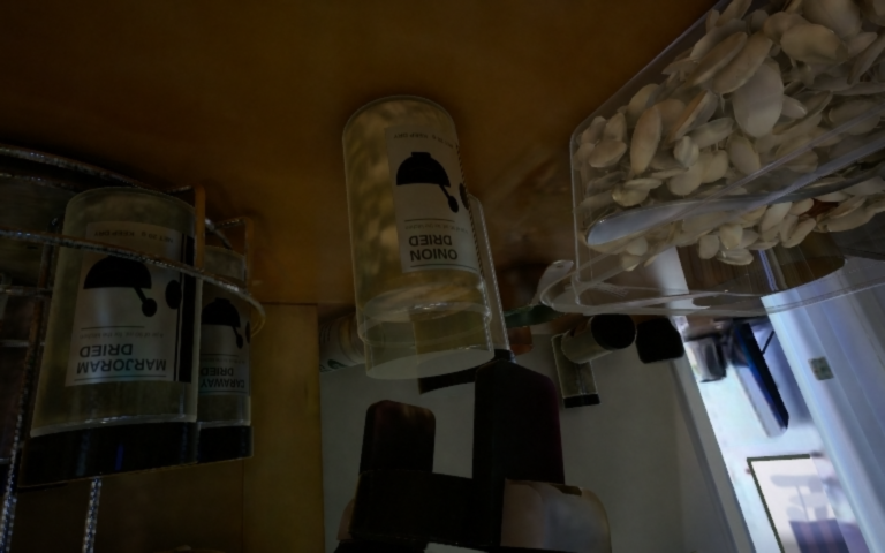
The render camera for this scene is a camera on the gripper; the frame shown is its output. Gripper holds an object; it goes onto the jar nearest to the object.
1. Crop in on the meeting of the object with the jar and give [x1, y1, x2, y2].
[250, 223, 580, 553]
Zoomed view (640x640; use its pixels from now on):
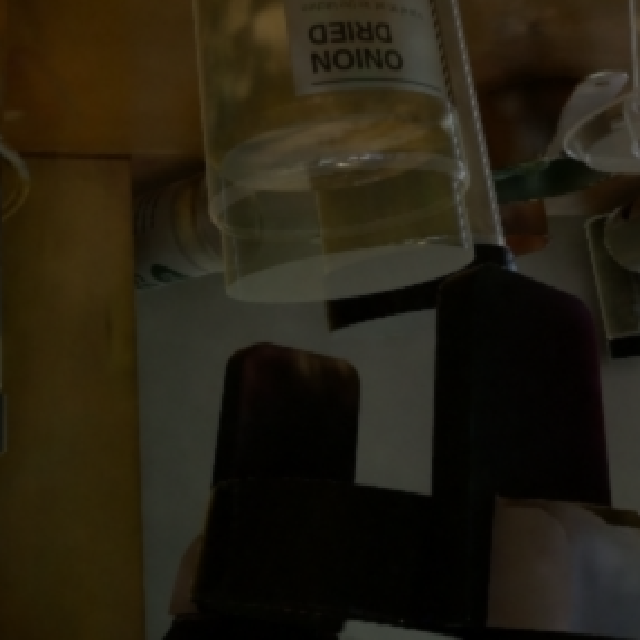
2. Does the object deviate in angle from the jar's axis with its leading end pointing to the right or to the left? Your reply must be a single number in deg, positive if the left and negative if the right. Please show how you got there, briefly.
Leading end at (382, 519)
10 mm back along its center line: (371, 608)
If it were straight, that would be at (394, 607)
The difference has a component of 22.3 px to the left
At about 8.15 px/mm, that's 22.3 / 8.15 = 2.7 mm
Its back end leans asin(2.7 / 10) = 16° that way, so its leading end points to the right
So: -16
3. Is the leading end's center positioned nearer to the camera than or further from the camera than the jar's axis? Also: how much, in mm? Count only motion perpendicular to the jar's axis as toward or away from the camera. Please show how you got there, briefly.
Leading end at (382, 519), jar at (351, 277)
Gap along the axis ≈ 33.5 mm
Pushed straight on, it lands at (348, 260)
Its miss has a component of 17.3 px nearer to the camera
Scale that way ≈ 1.21 px/mm
Offset = 17.3 / 1.21 = 14.3 mm
So: nearer, 14.3 mm
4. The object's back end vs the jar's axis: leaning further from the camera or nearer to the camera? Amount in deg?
nearer, 13 deg
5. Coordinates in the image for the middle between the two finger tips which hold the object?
(396, 314)
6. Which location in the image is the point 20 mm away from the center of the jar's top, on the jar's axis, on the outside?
(369, 411)
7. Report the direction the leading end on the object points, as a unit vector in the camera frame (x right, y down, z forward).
[0.14, -0.82, 0.55]
